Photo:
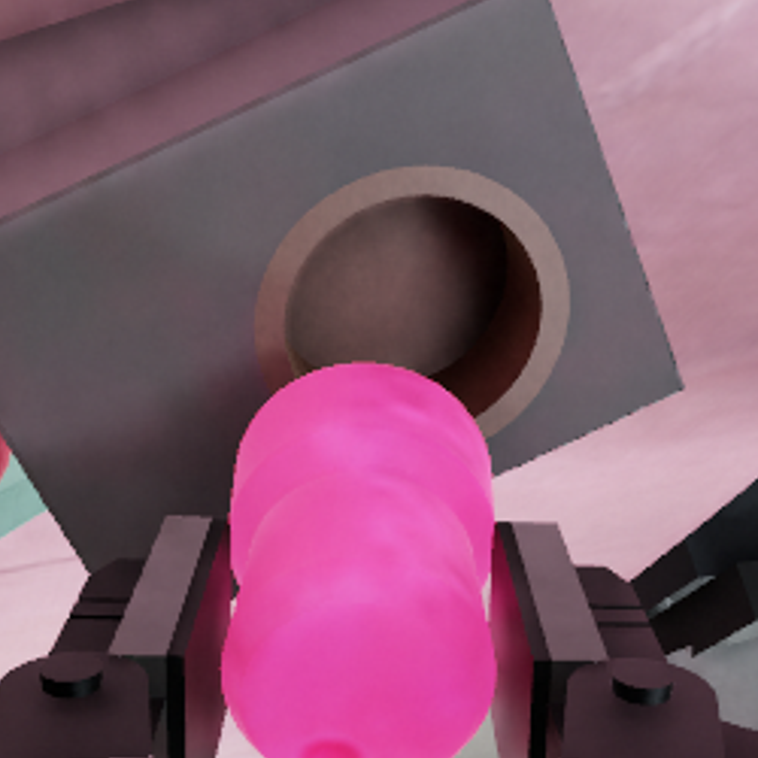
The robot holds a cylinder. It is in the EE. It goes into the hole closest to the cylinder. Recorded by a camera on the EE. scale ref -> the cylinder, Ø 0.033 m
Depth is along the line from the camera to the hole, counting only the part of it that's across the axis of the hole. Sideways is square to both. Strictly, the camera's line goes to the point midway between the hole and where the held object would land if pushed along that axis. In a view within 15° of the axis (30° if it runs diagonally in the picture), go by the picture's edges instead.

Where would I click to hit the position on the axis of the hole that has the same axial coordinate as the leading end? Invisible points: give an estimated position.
(437, 361)
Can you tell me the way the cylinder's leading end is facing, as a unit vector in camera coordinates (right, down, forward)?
[-0.01, -0.42, 0.91]
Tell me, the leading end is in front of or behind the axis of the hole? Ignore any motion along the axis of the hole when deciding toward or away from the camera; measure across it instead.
behind
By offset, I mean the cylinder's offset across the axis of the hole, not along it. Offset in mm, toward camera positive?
-10.3 mm
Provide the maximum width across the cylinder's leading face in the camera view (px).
249
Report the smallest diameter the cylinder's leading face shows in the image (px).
218
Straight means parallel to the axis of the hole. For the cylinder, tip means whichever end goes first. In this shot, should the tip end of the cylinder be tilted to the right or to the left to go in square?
It should be tilted to the left.
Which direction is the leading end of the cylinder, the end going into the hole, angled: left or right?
right
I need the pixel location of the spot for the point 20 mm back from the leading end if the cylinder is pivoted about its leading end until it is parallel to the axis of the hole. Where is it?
(394, 552)
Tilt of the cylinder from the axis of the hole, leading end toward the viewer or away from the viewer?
away
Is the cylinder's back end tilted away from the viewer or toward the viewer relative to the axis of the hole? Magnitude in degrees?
5 deg toward
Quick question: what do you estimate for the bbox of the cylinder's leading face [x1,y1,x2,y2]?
[239, 358, 487, 577]
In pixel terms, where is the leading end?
(363, 471)
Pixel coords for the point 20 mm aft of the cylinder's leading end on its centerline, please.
(361, 553)
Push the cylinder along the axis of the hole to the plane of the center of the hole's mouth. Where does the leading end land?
(346, 425)
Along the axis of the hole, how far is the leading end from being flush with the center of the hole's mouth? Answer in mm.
13.3 mm
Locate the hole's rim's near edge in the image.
(365, 207)
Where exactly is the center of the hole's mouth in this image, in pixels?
(415, 321)
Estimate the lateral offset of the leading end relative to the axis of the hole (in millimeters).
17.8
